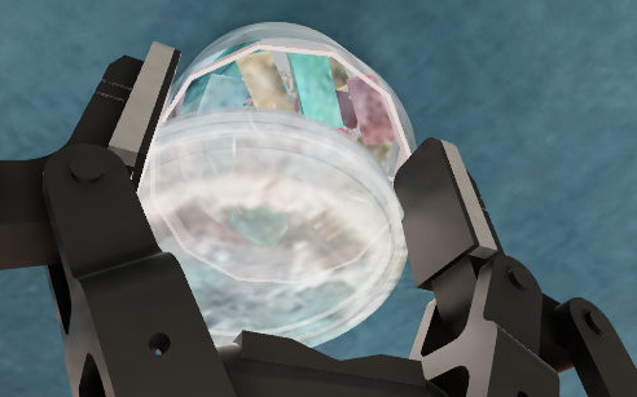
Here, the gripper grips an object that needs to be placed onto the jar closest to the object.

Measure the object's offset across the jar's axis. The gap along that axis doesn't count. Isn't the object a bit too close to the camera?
No
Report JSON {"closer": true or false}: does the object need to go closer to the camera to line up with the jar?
{"closer": true}
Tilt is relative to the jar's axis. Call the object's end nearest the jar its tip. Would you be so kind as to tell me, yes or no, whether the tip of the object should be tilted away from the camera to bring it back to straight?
Yes
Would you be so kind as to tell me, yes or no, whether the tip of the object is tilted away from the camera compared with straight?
No
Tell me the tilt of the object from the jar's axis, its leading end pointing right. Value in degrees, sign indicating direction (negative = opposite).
-1.2
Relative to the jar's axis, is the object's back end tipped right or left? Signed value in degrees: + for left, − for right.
-1.2
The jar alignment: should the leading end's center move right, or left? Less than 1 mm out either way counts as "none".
Right
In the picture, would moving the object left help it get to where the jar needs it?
No
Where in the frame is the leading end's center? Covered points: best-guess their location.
(245, 240)
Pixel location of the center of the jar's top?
(281, 177)
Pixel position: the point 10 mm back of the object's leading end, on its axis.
(245, 264)
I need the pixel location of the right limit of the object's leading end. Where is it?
(396, 232)
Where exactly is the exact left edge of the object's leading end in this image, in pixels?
(87, 249)
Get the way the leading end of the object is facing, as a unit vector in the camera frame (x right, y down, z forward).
[-0.08, -0.56, 0.82]
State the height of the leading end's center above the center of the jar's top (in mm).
16.4 mm
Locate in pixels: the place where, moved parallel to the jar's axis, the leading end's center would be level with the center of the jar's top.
(246, 215)
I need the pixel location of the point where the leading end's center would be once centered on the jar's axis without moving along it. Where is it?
(283, 199)
